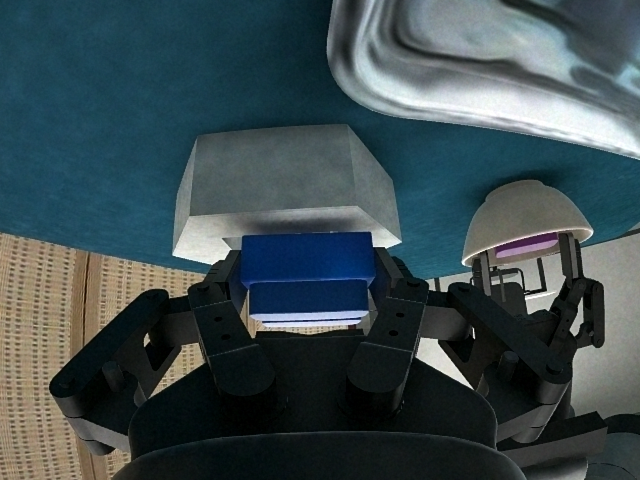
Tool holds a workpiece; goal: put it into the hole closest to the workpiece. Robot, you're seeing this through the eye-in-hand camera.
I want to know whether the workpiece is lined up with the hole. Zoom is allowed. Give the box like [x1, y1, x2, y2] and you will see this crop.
[50, 0, 440, 390]
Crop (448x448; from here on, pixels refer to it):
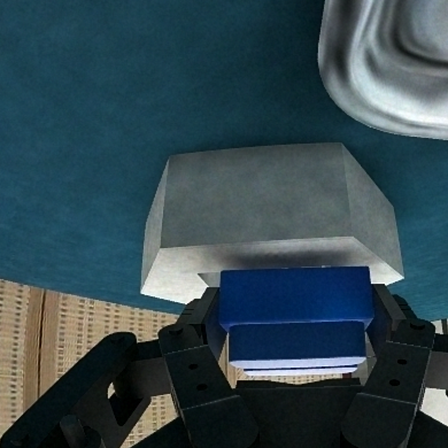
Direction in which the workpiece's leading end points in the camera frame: [-0.04, -0.93, 0.36]
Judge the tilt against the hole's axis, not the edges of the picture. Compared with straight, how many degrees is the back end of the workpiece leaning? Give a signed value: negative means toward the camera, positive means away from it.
-5°
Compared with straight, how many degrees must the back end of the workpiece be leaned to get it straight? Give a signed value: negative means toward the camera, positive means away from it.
+5°
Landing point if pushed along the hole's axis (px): (295,272)
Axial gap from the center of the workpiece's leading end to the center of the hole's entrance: 9.4 mm
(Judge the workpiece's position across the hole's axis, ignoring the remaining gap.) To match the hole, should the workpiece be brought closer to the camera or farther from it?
Farther
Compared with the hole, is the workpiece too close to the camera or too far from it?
Too close
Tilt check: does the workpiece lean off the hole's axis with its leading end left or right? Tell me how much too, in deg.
2° right
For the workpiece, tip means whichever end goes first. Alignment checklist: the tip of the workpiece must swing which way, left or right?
left
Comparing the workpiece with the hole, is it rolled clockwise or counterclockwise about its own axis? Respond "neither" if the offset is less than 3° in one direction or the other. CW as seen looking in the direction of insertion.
neither
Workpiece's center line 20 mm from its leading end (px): (297,332)
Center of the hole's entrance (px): (268,287)
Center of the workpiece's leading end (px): (296,291)
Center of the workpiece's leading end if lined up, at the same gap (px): (269,304)
